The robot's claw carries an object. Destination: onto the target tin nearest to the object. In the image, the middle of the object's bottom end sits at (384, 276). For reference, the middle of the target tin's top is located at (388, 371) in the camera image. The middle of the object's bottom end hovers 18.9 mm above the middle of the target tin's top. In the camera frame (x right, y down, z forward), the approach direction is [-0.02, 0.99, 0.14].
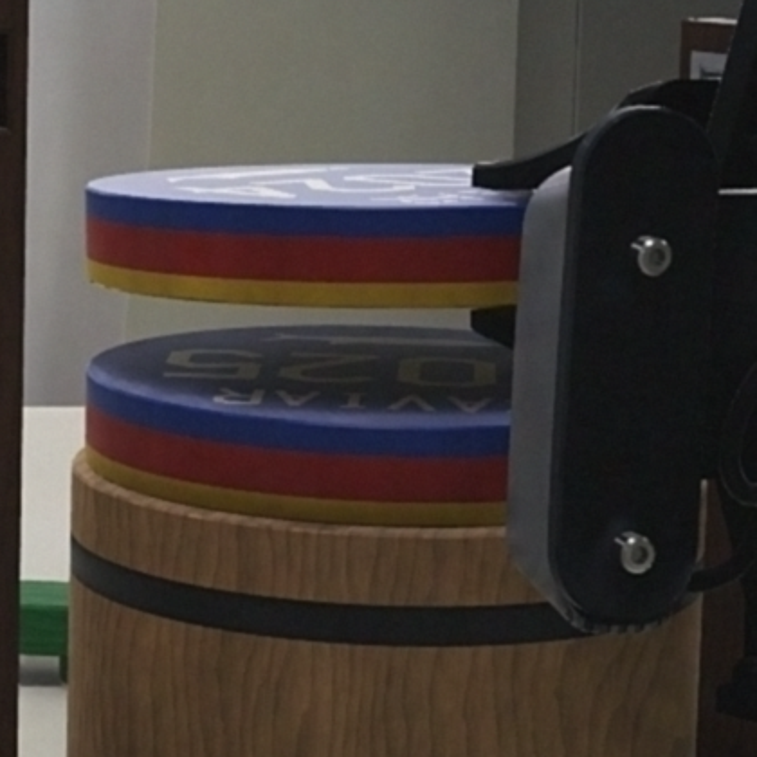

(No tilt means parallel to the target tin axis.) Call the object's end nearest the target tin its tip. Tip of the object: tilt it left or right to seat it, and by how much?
Left by 2°
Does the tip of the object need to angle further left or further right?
Further left
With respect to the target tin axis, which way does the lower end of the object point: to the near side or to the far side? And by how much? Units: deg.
near side, 2°
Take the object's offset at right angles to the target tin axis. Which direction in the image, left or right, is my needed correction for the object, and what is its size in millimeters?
Right, 1.3 mm
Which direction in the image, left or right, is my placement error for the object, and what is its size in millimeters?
Left, 1.3 mm
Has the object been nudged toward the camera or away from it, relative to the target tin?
Away from it
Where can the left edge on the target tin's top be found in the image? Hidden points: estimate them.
(85, 361)
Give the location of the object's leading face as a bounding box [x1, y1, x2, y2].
[88, 249, 687, 309]
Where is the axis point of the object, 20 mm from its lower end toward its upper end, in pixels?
(385, 183)
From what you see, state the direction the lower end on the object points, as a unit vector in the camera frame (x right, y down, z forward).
[0.00, 1.00, 0.10]
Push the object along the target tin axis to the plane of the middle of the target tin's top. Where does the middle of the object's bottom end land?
(382, 363)
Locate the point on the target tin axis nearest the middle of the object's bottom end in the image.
(390, 282)
